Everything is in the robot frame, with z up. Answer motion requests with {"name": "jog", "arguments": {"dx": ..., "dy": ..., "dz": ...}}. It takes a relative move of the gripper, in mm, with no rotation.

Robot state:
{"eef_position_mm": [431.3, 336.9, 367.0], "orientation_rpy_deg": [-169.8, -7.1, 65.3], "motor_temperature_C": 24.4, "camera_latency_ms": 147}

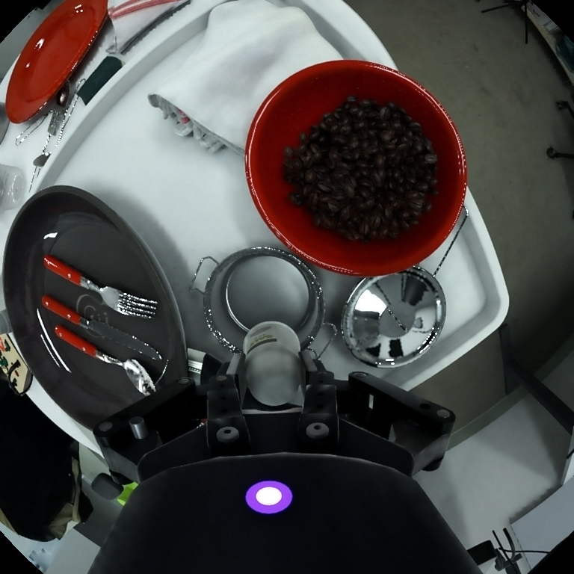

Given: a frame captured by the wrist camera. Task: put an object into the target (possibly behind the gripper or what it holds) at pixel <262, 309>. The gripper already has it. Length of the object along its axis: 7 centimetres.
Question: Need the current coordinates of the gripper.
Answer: [431.3, 336.9, 367.0]
